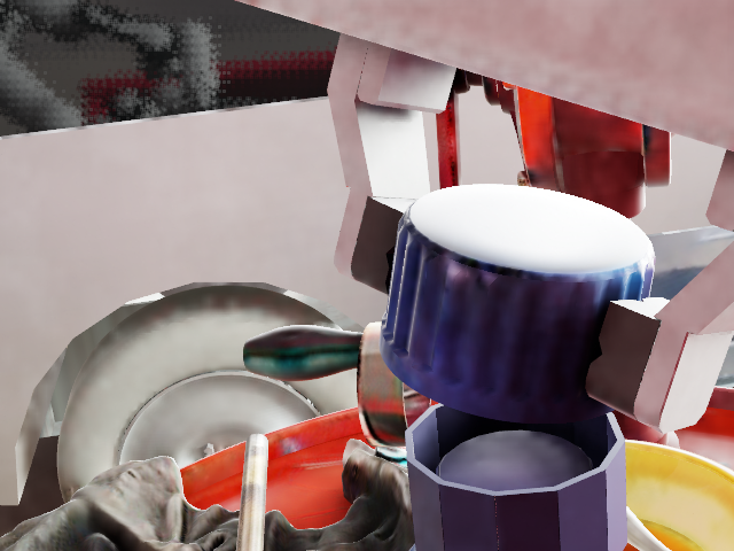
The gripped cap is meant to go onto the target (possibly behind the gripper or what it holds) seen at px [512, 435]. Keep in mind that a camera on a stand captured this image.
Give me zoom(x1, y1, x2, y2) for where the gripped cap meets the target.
zoom(290, 111, 730, 551)
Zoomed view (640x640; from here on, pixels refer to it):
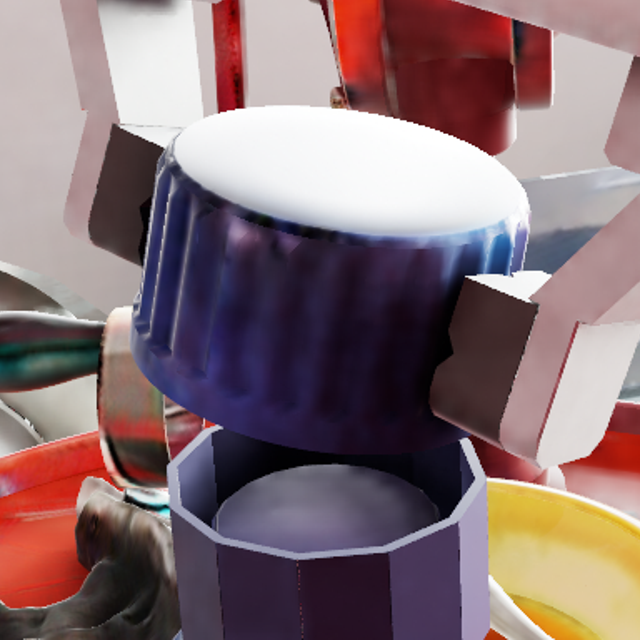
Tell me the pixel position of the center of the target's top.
[322, 472]
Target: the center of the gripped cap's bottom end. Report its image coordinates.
[315, 355]
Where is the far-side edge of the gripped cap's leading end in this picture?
[311, 276]
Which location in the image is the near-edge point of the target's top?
[327, 560]
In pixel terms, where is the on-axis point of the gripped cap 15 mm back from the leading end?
[332, 249]
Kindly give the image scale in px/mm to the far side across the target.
3.7
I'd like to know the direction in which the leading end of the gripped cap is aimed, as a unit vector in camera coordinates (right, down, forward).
[-0.09, 0.91, 0.41]
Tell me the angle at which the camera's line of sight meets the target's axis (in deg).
61
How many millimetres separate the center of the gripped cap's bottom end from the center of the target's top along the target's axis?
17.3 mm
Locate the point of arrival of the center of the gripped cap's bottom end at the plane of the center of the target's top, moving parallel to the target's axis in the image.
[322, 472]
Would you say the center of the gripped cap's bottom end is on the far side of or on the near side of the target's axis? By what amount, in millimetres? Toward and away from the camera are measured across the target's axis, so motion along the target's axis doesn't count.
0.0 mm
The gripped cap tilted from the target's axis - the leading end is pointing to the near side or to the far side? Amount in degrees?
2° to the far side
